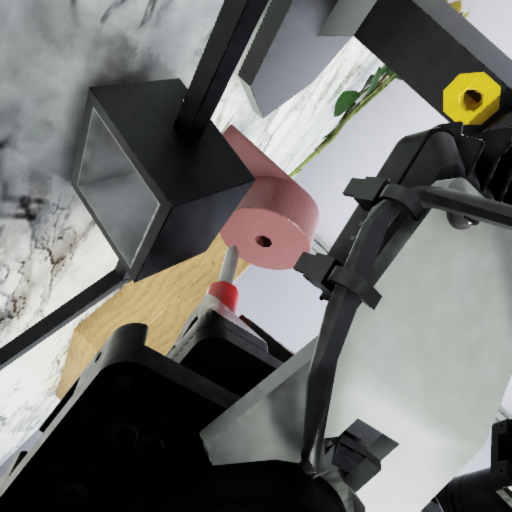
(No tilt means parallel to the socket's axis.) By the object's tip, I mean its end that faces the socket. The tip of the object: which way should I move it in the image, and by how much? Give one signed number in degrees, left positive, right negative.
-7°
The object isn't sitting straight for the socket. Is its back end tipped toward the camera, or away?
Toward
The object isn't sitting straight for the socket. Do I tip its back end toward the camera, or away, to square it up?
Away
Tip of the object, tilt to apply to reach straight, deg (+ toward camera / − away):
17°
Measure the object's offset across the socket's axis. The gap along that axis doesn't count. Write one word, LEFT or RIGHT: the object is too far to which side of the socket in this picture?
LEFT
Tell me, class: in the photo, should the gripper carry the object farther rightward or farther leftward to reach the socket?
It should carry it farther rightward.
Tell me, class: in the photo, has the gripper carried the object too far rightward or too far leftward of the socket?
It has carried it too far leftward.
